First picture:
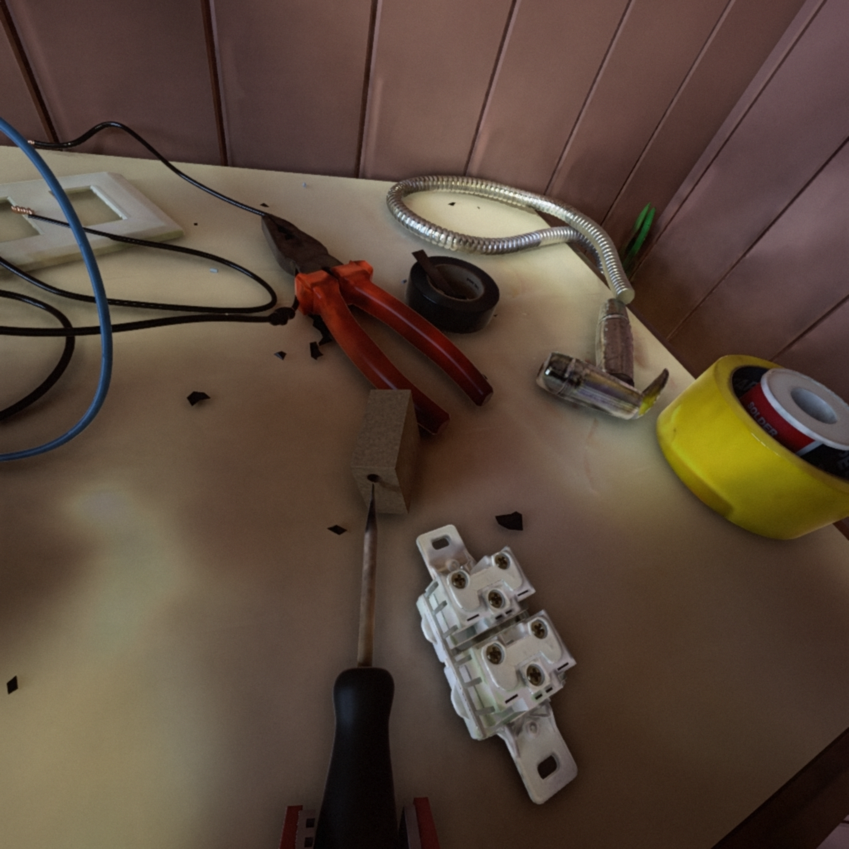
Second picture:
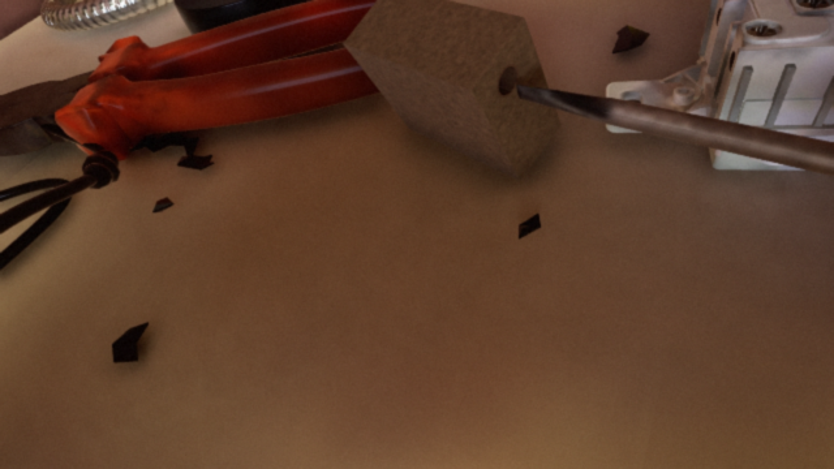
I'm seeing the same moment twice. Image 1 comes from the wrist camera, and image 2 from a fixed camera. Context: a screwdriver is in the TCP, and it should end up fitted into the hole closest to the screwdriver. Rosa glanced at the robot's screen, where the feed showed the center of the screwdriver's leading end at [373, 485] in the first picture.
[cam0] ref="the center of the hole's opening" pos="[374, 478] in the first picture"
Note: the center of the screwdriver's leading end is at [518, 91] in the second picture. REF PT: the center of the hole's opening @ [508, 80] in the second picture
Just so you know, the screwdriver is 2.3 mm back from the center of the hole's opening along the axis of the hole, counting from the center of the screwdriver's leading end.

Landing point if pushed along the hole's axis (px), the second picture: [509, 88]
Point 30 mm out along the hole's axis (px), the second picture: [645, 126]
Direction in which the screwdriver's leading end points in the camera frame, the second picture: [-0.78, -0.35, 0.52]

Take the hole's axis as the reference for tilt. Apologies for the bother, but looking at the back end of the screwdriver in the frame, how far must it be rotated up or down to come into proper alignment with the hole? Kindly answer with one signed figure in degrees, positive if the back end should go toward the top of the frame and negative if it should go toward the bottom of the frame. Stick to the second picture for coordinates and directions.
-5.5°
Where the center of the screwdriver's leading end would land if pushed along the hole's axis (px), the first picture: [374, 481]
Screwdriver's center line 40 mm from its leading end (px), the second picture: [733, 137]
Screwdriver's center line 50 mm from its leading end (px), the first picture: [367, 622]

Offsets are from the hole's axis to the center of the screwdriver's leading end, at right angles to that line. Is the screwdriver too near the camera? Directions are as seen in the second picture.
No

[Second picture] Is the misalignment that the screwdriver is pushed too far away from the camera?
Yes

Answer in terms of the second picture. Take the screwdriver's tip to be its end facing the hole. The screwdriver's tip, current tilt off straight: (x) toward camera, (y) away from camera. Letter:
x

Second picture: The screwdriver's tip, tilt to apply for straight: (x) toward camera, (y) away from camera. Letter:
y

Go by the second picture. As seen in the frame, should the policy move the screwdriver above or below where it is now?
Above

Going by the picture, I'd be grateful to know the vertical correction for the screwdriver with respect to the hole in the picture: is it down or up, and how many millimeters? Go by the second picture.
Up, 1.3 mm

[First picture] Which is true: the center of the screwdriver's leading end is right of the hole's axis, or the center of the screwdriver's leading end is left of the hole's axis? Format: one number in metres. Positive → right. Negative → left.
0.0002
